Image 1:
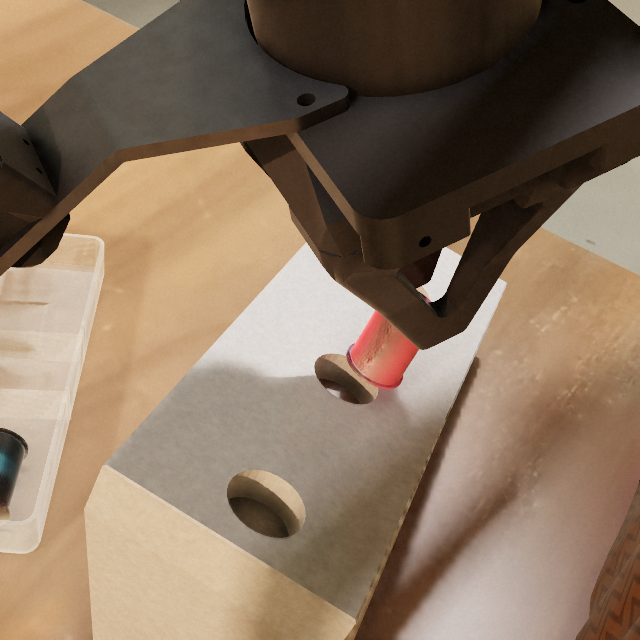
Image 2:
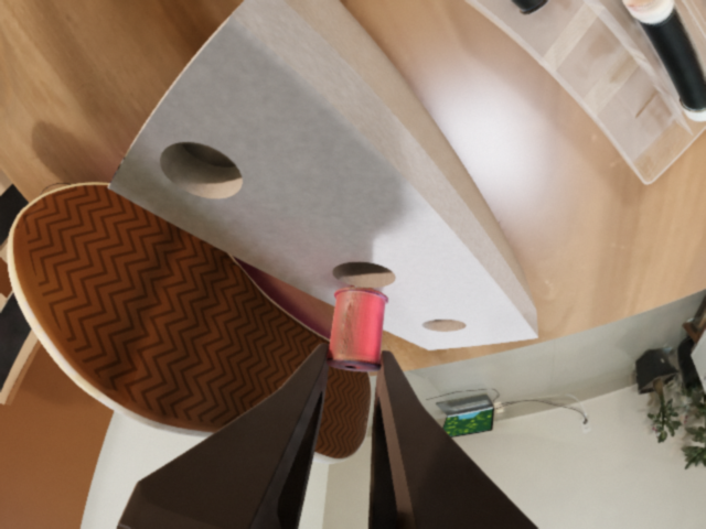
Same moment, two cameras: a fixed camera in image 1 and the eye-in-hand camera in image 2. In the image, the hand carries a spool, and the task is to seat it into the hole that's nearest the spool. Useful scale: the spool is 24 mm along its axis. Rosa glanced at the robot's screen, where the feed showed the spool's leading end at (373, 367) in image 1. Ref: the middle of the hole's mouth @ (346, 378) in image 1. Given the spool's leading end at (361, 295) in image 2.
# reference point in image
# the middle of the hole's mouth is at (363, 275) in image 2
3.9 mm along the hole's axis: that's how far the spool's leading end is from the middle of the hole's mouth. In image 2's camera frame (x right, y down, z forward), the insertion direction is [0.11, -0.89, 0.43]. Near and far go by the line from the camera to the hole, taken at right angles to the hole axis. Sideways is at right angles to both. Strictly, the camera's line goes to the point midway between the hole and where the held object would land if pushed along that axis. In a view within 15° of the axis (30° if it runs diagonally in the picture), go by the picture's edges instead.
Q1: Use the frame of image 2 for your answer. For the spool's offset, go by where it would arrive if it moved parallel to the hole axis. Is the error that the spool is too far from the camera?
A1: Yes

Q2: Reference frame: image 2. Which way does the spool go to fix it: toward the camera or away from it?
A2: Toward the camera, 7.5 mm.

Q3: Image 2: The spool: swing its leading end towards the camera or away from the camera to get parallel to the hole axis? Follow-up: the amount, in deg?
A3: away, 0.6 deg
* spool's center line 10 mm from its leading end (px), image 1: (389, 342)
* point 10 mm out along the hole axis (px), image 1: (361, 352)
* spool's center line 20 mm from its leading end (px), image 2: (354, 355)
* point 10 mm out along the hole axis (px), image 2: (360, 305)
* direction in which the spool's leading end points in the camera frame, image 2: [0.12, -0.90, 0.42]
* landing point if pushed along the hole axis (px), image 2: (362, 285)
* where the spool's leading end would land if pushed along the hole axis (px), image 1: (368, 377)
